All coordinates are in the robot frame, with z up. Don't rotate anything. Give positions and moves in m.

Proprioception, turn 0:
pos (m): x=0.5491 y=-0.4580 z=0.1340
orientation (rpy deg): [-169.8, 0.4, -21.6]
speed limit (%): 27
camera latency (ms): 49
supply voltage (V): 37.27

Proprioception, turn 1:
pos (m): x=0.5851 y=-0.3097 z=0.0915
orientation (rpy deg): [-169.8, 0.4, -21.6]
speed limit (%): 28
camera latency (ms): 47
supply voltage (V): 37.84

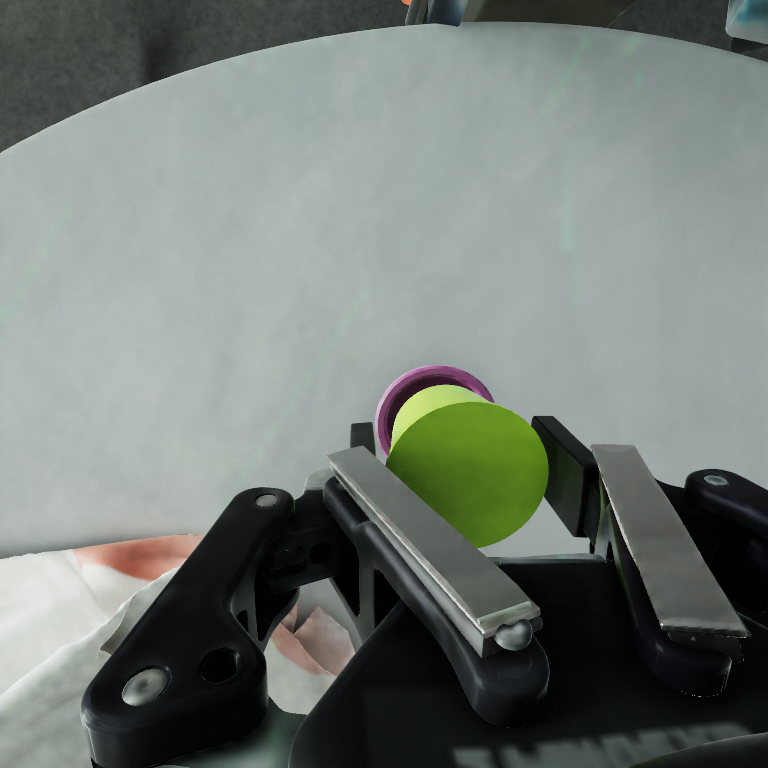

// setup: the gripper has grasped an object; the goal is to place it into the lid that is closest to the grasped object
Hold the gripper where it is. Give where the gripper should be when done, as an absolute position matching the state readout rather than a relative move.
x=0.5851 y=-0.3097 z=0.0915
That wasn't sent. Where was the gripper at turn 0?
x=0.5491 y=-0.4580 z=0.1340
